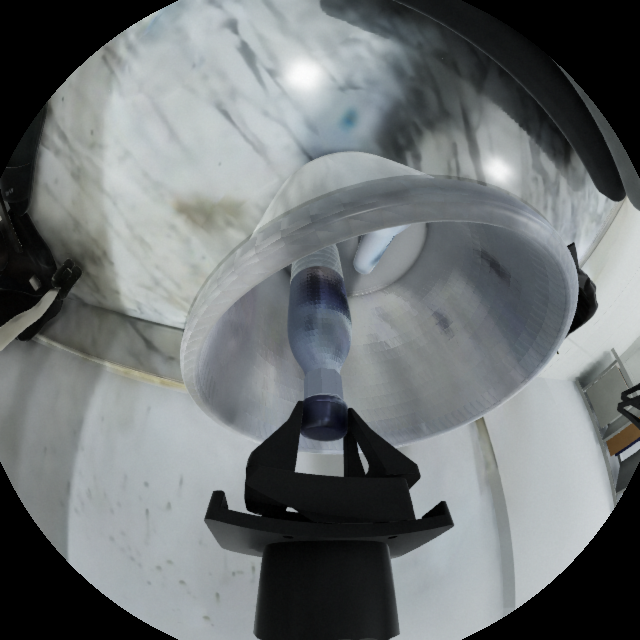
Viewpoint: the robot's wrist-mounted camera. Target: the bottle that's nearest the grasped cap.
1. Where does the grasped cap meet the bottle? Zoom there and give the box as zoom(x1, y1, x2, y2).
zoom(270, 360, 370, 460)
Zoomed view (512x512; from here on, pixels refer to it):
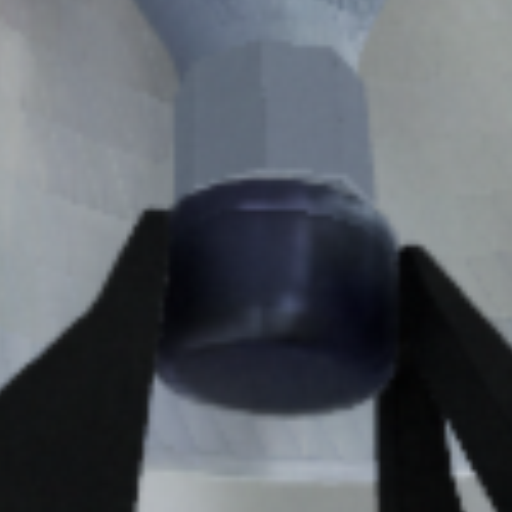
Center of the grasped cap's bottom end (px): [278, 230]
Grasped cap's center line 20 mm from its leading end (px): [270, 354]
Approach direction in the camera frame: [-0.04, -0.72, 0.69]
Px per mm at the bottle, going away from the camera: 2.8
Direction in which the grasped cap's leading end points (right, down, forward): [0.06, -0.64, 0.77]
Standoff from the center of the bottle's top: 3.2 mm
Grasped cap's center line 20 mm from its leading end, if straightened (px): [285, 360]
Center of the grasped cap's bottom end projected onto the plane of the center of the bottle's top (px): [276, 210]
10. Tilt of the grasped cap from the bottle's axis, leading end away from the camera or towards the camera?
Away
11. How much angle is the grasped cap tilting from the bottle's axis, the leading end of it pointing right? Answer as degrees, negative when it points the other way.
6
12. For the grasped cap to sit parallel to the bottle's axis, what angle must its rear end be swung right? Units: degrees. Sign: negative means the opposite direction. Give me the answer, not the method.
6
